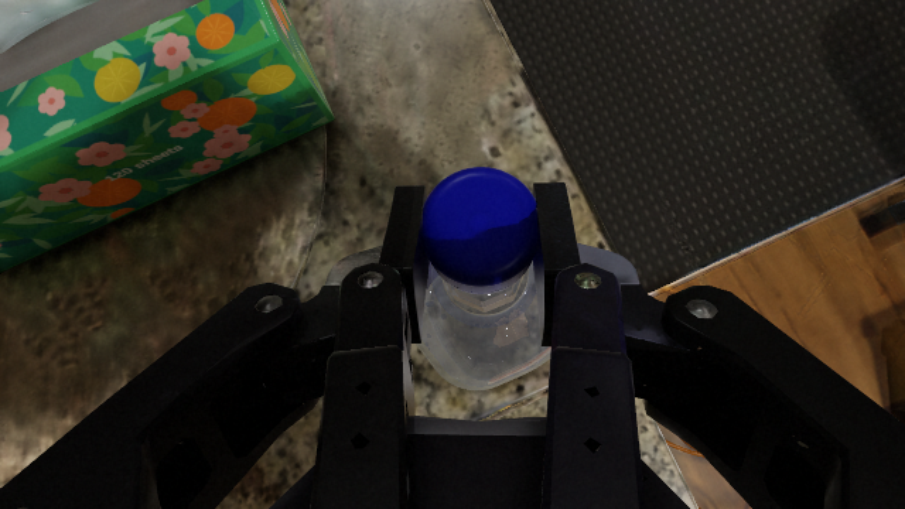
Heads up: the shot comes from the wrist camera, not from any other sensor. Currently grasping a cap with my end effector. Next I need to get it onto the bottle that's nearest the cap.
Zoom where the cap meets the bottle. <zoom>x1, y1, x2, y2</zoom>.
<zoom>350, 120, 600, 370</zoom>
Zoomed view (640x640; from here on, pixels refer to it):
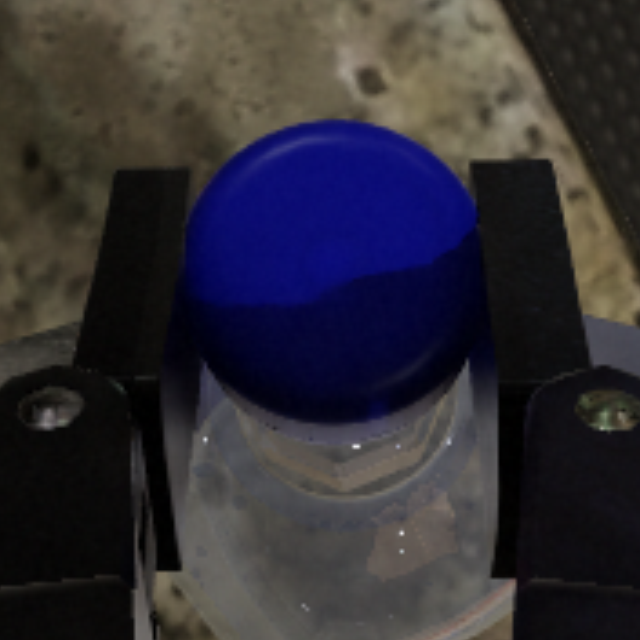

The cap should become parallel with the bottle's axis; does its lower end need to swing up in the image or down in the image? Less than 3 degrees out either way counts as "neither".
neither

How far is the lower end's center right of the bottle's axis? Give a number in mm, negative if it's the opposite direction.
-0.4

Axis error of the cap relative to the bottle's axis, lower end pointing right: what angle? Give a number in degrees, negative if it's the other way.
-1

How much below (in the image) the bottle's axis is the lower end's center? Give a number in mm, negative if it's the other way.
-5.7

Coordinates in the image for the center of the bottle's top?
(340, 364)

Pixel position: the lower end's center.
(335, 306)

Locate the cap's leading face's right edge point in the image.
(477, 305)

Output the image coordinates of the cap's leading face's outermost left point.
(195, 308)

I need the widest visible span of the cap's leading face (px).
282

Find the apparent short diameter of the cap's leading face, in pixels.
272

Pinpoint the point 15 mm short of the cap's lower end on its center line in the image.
(333, 274)

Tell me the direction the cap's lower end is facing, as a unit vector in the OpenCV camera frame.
[0.06, 0.18, 0.98]

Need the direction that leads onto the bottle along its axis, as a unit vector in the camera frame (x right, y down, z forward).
[0.09, 0.18, 0.98]

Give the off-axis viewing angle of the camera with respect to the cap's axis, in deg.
12

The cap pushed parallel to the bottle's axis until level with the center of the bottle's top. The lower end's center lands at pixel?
(336, 312)
